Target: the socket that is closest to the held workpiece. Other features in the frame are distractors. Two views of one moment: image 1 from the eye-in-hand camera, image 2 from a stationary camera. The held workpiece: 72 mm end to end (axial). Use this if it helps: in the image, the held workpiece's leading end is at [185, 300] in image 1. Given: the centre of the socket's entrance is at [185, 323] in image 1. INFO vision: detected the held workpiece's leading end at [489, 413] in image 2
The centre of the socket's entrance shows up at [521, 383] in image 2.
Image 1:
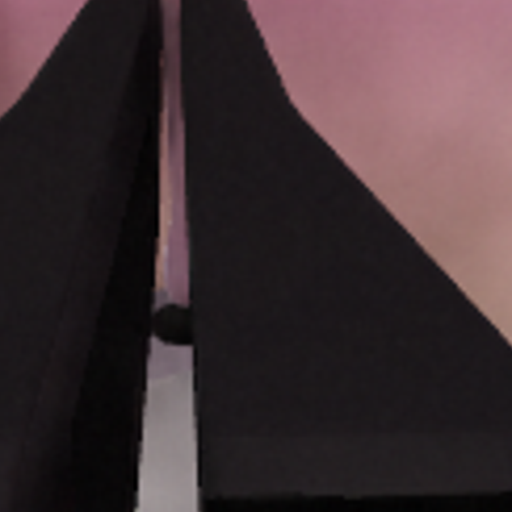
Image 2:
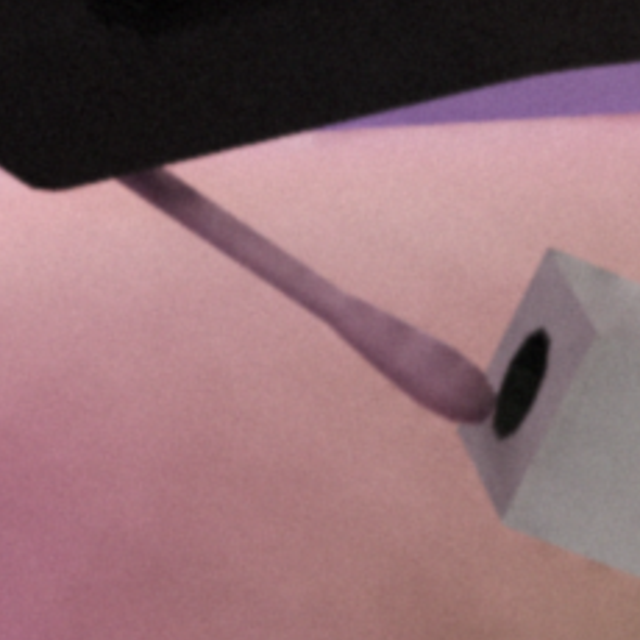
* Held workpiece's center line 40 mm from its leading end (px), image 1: [174, 21]
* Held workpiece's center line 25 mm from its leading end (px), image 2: [185, 203]
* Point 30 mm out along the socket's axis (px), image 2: [80, 209]
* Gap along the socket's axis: 1 mm
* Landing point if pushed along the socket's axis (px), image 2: [497, 416]
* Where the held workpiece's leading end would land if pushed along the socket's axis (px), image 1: [185, 304]
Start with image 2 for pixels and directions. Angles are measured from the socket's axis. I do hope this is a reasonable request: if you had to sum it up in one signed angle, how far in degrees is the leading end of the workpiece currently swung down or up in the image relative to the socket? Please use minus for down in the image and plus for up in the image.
-12°
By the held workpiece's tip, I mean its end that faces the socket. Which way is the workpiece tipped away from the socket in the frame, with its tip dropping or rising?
dropping
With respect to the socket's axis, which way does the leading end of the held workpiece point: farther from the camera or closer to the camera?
Farther
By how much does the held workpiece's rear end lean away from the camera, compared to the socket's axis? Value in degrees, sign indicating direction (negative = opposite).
-10
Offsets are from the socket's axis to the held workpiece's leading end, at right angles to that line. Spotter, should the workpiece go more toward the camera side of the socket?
Yes
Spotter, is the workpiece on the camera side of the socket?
No
